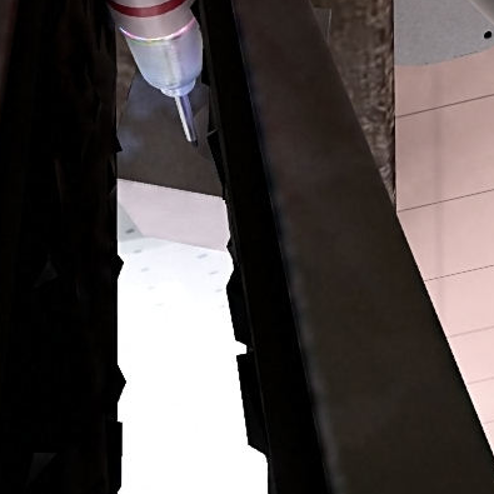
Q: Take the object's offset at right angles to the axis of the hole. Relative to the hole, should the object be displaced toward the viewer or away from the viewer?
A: Away from the viewer

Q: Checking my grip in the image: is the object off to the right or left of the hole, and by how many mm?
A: Left, 5.7 mm

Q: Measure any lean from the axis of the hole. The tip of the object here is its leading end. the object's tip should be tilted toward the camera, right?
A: no

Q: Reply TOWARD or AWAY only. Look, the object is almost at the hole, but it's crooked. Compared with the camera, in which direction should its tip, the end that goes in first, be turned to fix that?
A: AWAY
